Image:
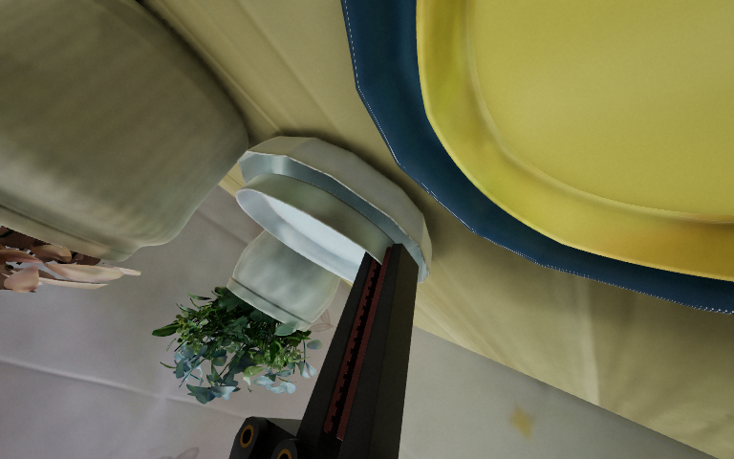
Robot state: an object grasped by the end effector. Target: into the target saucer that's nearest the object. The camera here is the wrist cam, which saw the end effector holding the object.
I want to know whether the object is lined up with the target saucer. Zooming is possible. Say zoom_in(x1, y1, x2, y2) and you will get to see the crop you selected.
zoom_in(60, 0, 510, 450)
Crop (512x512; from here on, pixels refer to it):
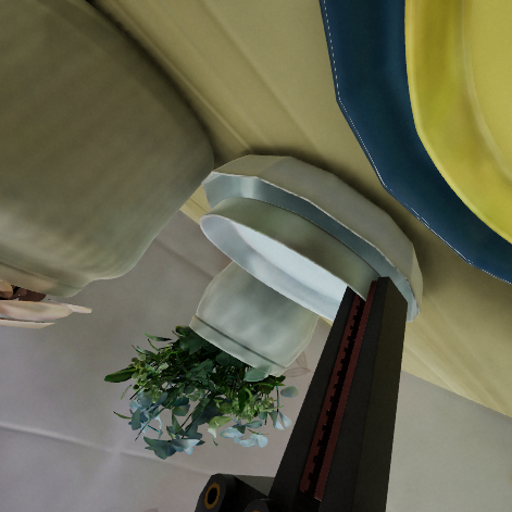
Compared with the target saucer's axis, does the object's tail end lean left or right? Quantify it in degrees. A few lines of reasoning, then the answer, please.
Leading end at [309, 260]
10 mm back along its center line: [300, 275]
If it were straight, that would be at [299, 274]
The difference has a component of 0.4 px right
At about 1.86 px/mm, that's 0.4 / 1.86 = 0.2 mm
Its tail end leans asin(0.2 / 10) = 1° that way, so its leading end points left
Answer: Right, 1°
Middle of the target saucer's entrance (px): [308, 263]
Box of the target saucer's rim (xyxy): [204, 175, 417, 321]
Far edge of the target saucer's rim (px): [295, 282]
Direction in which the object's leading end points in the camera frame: [0.46, -0.81, 0.35]
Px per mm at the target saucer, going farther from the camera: 0.5
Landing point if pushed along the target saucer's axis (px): [311, 257]
